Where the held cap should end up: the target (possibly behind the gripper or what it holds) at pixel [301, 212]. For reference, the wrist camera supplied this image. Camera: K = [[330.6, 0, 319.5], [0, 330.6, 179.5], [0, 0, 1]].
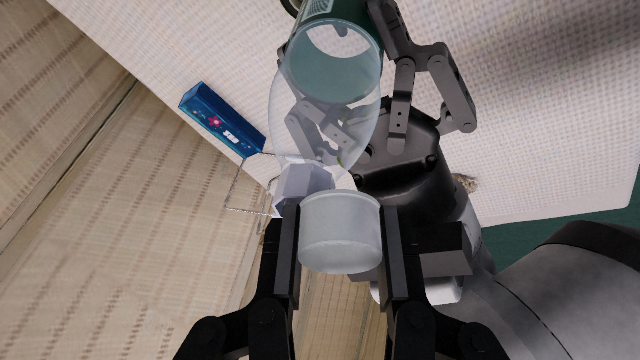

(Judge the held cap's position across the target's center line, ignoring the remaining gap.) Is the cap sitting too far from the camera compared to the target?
No
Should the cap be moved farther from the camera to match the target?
Yes
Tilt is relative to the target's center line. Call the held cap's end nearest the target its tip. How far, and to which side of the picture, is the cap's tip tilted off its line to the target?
7° to the left
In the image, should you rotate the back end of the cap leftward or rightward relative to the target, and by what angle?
Leftward, 7°
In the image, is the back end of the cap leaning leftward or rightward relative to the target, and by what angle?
Rightward, 7°
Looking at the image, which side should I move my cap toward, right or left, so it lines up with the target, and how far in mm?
Left, 16.1 mm
